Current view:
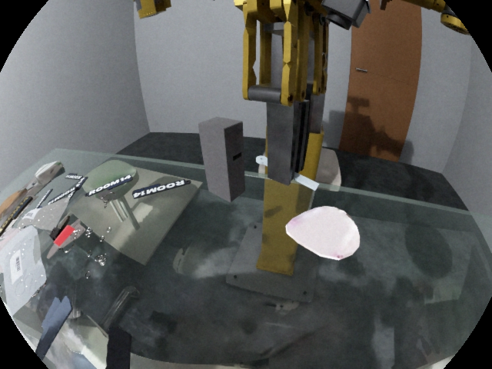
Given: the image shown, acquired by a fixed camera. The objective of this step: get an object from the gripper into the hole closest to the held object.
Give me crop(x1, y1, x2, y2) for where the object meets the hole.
crop(190, 100, 290, 200)
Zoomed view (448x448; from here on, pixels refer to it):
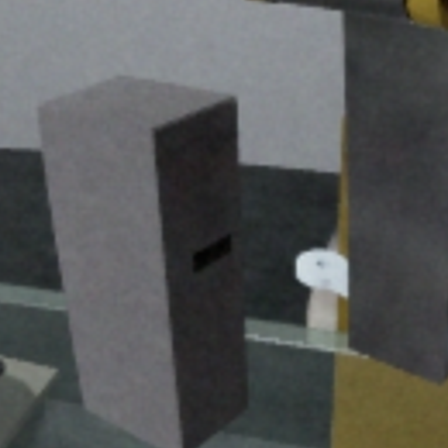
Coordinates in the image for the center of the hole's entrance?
[212, 253]
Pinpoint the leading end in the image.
[301, 258]
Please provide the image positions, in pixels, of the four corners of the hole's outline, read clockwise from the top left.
[192, 254], [231, 233], [231, 251], [194, 273]
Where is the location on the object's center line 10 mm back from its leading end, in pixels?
[338, 276]
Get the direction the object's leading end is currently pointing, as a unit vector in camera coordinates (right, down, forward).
[-0.79, -0.45, 0.43]
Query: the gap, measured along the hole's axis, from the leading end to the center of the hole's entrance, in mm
26.2 mm
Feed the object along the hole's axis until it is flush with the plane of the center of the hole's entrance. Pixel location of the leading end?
[211, 229]
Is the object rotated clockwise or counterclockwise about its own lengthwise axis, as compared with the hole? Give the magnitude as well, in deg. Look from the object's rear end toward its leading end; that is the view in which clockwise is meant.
Can't tell exactly from this view: probably between 7 degrees clockwise and 22 degrees counterclockwise. A closer look or another angle would help.
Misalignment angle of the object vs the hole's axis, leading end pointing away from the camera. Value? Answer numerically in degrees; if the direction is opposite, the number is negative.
-4
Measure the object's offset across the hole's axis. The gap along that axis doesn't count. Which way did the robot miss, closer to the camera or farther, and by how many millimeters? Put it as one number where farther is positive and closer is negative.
-3.4 mm
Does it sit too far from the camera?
No.
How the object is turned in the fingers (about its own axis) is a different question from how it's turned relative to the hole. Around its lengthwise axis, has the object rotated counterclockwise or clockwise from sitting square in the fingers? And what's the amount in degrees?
Unclear from this view: somewhere between 24 degrees clockwise and 5 degrees counterclockwise. A closer look or another angle would help.
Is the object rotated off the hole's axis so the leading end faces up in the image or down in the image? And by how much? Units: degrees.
up, 6 degrees
